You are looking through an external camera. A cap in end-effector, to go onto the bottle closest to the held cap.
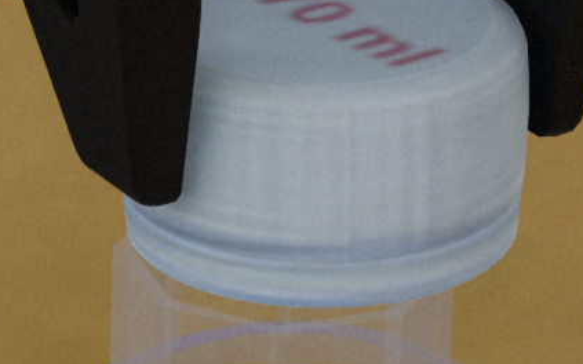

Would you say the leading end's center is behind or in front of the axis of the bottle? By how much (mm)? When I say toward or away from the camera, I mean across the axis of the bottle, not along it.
0.5 mm behind
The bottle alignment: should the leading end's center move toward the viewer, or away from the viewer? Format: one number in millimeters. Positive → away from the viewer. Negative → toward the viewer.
-0.5
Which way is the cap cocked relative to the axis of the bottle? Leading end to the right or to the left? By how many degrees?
1.5 degrees right
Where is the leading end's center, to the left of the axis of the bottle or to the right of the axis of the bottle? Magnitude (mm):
3.0 mm right
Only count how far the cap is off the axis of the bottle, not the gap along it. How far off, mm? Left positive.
-3.0 mm
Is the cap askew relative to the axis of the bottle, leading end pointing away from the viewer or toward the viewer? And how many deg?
3.5 degrees toward
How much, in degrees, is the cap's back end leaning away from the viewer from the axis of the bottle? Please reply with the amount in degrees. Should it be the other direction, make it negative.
3.5
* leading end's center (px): (321, 230)
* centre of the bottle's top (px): (284, 252)
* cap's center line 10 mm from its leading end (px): (322, 116)
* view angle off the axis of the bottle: 62.7 degrees
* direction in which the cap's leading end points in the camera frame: [0.00, 0.92, 0.39]
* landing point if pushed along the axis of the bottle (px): (320, 251)
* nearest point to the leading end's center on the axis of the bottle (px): (284, 231)
